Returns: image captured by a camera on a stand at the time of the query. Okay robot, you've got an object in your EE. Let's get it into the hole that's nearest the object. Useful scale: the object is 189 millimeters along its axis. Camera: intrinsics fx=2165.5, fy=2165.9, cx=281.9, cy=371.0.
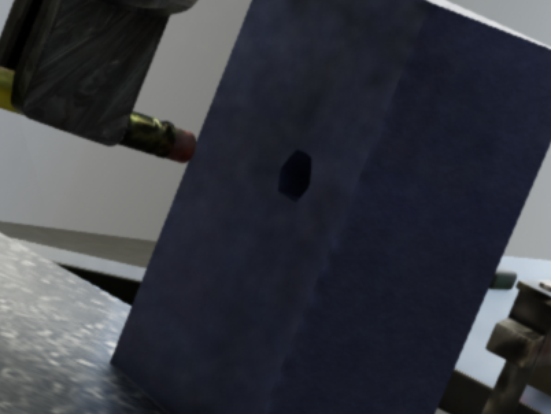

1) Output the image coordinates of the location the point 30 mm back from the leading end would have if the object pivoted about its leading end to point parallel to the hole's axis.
(53, 106)
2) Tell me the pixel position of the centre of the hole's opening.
(294, 177)
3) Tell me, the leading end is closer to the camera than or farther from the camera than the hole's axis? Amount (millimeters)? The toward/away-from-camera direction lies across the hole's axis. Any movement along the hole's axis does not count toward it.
farther, 11.4 mm
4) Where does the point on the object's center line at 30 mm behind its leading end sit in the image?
(53, 105)
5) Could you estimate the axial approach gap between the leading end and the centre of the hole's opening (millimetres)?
17.2 mm
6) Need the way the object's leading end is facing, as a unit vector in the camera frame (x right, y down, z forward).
[0.79, 0.20, 0.58]
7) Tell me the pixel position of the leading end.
(188, 148)
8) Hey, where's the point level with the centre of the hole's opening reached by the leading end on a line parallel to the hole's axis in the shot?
(261, 171)
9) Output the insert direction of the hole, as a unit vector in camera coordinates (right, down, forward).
[0.79, 0.19, 0.59]
